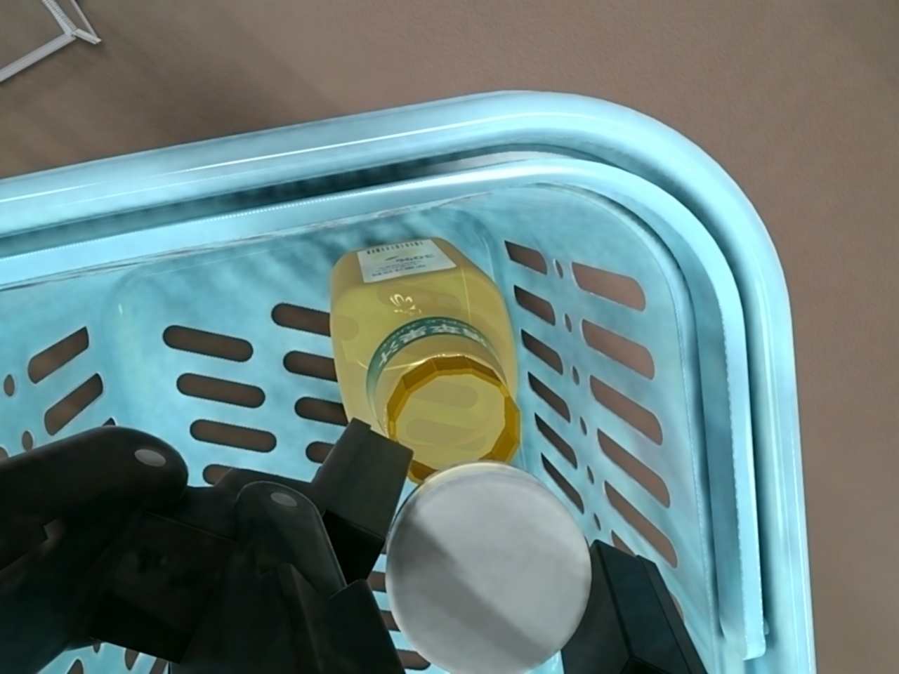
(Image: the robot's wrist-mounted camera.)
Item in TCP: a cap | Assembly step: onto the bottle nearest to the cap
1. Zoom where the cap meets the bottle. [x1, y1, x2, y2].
[280, 244, 710, 674]
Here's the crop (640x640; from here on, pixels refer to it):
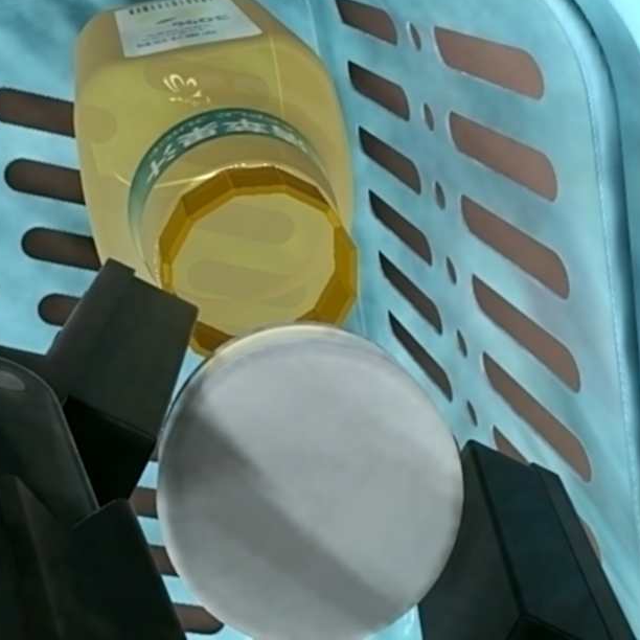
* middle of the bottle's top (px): (262, 280)
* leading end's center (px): (300, 462)
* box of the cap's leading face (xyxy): [158, 320, 440, 606]
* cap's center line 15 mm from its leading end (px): (310, 491)
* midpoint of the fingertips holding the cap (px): (305, 417)
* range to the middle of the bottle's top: 18.9 cm
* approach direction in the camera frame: [-0.14, -0.23, 0.96]
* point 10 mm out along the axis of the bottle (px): (271, 302)
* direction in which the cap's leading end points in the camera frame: [-0.04, 0.04, 1.00]
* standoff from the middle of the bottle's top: 34.7 mm
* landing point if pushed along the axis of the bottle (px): (262, 358)
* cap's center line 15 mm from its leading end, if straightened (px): (321, 522)

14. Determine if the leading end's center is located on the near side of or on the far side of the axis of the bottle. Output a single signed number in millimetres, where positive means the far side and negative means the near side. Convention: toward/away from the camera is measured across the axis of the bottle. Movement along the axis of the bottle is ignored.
13.0

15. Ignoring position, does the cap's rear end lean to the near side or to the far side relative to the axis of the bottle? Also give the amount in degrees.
near side, 16.7 degrees

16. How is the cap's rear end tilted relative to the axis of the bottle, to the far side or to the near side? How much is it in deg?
near side, 16.7 degrees
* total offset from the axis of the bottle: 13.8 mm
